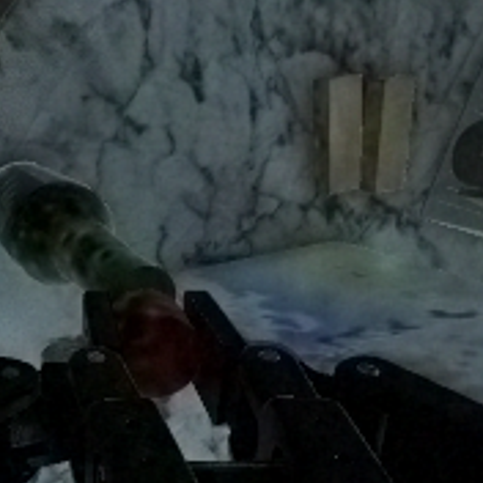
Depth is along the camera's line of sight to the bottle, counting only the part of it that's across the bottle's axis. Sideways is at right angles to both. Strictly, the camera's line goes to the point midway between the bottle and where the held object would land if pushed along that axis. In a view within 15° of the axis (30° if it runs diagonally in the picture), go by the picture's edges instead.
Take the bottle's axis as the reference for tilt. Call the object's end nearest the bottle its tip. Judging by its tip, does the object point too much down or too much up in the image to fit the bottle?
up
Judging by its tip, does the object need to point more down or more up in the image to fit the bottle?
down
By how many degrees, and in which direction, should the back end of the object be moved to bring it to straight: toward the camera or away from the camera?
8°, away from the camera
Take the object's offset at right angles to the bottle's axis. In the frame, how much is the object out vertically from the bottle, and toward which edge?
7 mm, toward the bottom edge
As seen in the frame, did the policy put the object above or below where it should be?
Below
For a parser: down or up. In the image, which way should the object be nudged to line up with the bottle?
up
